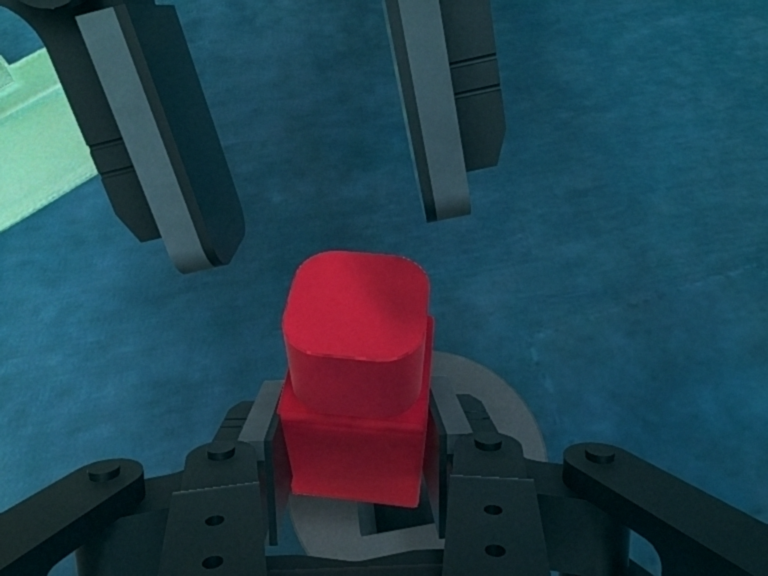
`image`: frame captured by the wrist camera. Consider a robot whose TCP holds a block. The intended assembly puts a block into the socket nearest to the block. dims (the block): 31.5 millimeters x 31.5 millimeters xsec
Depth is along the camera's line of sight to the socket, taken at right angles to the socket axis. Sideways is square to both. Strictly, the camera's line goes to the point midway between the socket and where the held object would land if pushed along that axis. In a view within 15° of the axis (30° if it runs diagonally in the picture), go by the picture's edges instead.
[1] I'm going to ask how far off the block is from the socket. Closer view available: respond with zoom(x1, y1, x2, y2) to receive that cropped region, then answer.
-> zoom(190, 206, 560, 576)
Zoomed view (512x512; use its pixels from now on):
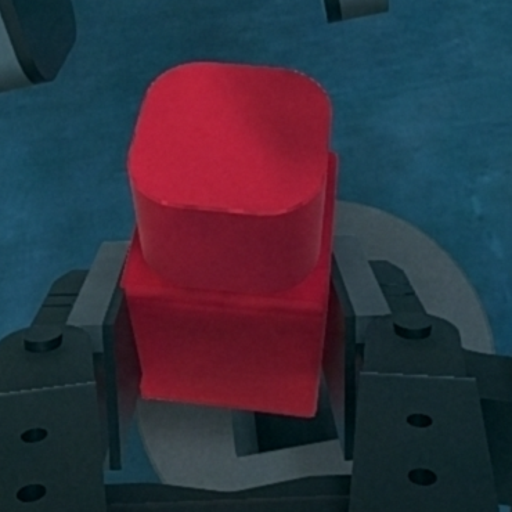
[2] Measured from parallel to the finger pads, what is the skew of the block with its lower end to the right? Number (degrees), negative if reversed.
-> 0
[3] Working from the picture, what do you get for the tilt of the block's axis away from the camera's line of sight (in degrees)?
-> 29°
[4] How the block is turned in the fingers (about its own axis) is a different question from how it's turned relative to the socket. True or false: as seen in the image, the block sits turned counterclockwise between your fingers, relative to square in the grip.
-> False
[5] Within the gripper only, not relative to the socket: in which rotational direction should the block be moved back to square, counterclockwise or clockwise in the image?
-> Counterclockwise
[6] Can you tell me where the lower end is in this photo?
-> (239, 330)
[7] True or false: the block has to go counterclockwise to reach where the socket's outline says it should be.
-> True.
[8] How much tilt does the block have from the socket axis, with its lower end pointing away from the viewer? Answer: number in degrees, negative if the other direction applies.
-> -2
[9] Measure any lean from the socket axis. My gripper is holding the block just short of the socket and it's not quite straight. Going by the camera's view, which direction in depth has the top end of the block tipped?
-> Away from the camera
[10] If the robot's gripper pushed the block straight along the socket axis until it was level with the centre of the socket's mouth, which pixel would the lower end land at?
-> (256, 364)
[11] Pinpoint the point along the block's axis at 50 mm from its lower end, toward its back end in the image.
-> (233, 165)
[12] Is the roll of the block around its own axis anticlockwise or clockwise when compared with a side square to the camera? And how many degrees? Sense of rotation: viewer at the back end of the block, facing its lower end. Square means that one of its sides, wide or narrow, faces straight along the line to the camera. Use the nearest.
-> Clockwise, 9°
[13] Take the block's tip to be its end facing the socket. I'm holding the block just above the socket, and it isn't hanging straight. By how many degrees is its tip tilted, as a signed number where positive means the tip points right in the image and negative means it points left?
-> -12°
